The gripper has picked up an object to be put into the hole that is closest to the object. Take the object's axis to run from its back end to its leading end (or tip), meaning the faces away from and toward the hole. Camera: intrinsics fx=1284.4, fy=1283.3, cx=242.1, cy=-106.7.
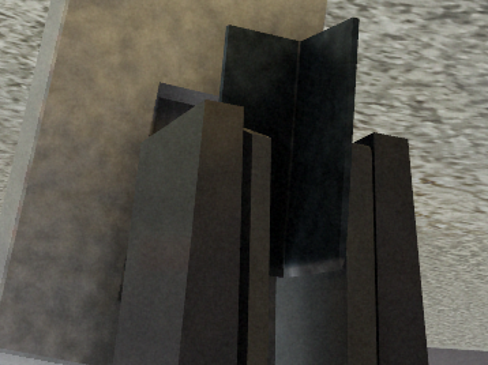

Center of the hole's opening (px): (186, 198)
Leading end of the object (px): (255, 149)
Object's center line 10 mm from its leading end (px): (301, 133)
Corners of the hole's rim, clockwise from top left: (159, 82), (250, 103), (216, 321), (117, 301)
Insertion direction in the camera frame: [-0.29, 0.37, 0.89]
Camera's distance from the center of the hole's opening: 17.0 cm
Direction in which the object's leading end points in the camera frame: [-0.44, 0.32, 0.84]
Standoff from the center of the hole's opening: 34.9 mm
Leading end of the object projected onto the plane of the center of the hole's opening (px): (174, 201)

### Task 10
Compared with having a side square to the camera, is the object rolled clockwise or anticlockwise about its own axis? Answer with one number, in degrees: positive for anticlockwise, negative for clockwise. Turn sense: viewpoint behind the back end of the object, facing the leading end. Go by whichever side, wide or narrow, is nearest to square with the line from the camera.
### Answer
-26

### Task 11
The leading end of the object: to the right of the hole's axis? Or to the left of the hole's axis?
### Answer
Left

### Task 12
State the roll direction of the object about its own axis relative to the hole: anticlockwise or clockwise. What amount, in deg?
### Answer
Anticlockwise, 4°

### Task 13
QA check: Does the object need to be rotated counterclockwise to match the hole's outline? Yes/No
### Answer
No

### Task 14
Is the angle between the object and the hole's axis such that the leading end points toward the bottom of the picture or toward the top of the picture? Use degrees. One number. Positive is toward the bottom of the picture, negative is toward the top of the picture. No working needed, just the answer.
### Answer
-1

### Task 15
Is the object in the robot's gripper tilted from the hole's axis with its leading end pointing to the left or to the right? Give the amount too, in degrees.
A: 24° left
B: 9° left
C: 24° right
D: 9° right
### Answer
B

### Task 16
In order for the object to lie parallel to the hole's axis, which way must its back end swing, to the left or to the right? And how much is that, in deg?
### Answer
Left, 9°
